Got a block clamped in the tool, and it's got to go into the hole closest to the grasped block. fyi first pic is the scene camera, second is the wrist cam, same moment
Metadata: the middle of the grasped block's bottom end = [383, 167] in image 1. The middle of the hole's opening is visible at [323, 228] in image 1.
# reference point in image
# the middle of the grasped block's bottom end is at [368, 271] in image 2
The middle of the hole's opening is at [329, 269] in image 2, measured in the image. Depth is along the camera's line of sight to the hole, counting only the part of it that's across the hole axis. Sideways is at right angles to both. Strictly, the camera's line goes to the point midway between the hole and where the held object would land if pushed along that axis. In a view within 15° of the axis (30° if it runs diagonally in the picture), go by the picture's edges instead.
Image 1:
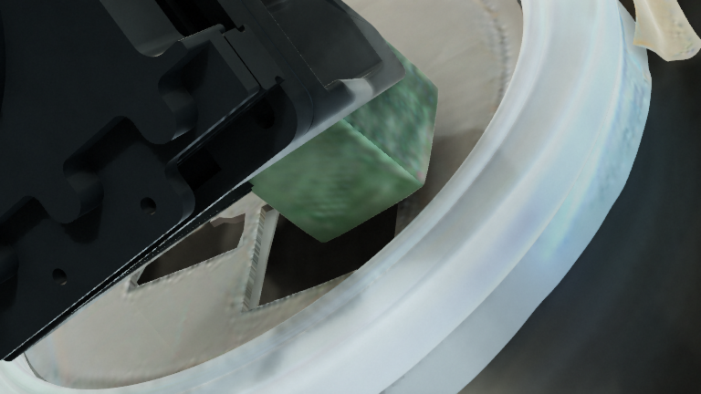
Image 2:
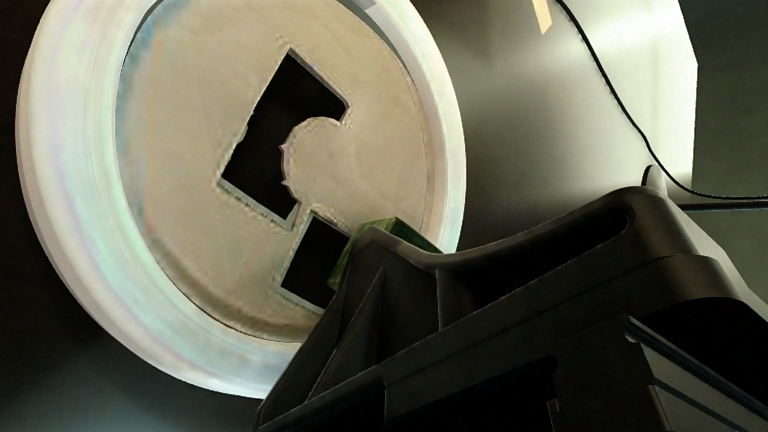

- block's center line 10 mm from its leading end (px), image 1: [349, 139]
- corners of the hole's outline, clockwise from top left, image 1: [261, 206], [403, 145], [395, 254], [240, 315]
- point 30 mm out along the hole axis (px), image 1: [242, 128]
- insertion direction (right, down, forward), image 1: [0.52, 0.67, 0.52]
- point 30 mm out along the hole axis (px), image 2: [381, 273]
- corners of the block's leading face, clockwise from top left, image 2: [357, 222], [408, 259], [379, 319], [323, 284]
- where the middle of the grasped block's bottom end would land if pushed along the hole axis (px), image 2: [362, 270]
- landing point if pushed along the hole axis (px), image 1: [393, 180]
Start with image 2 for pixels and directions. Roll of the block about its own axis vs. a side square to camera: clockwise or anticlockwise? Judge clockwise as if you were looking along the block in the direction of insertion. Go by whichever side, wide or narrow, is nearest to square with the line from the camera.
clockwise
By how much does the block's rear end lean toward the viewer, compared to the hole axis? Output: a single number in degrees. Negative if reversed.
13.2
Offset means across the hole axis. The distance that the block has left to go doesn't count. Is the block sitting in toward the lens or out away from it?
out
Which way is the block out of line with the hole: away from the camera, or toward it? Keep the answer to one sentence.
It is out of line away from the camera.
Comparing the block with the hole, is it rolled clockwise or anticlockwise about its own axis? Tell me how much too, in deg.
7.4 degrees clockwise
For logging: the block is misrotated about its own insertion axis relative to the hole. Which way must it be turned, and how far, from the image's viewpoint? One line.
counterclockwise 7.4 degrees
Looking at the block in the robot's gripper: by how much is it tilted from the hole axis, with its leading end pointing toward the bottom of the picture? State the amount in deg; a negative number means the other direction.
3.1
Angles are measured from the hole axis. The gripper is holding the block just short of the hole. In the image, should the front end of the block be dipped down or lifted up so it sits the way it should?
up
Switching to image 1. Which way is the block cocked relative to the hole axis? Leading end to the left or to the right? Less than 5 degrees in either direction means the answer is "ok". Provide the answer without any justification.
right
